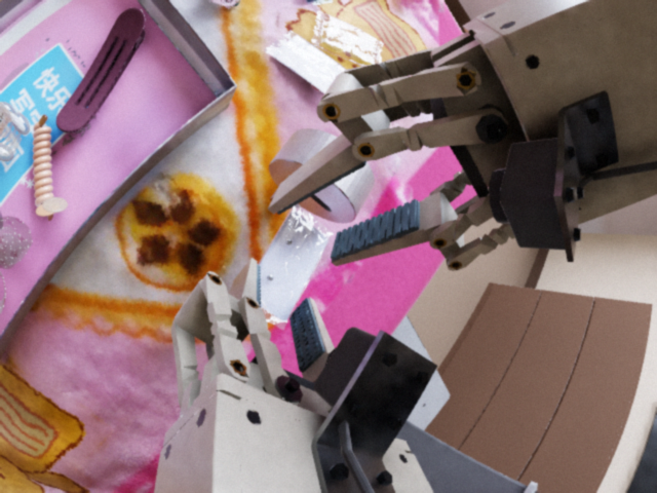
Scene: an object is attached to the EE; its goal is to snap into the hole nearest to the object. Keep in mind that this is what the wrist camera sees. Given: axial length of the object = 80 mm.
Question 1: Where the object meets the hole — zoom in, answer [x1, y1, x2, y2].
[200, 170, 380, 350]
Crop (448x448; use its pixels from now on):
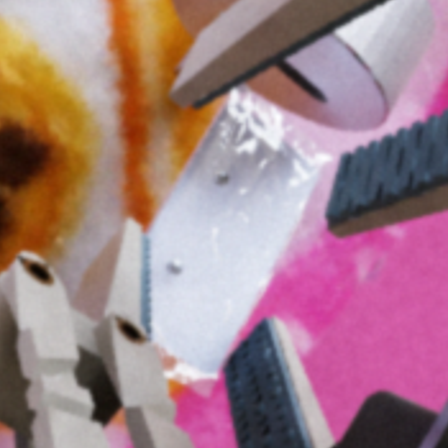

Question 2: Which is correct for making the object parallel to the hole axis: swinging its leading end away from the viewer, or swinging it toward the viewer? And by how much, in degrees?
toward, 9.6°

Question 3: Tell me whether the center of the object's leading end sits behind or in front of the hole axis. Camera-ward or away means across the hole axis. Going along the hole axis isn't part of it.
behind

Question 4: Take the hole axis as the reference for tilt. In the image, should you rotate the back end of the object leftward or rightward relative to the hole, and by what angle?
Leftward, 2.0°

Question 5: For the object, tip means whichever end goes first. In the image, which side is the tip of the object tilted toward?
Left
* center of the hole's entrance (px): x=274, y=58
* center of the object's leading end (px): x=287, y=118
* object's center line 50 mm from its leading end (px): x=203, y=265
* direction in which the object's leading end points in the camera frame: [0.42, -0.81, 0.40]
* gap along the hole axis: 5.9 mm
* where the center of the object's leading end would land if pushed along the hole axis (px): x=297, y=102
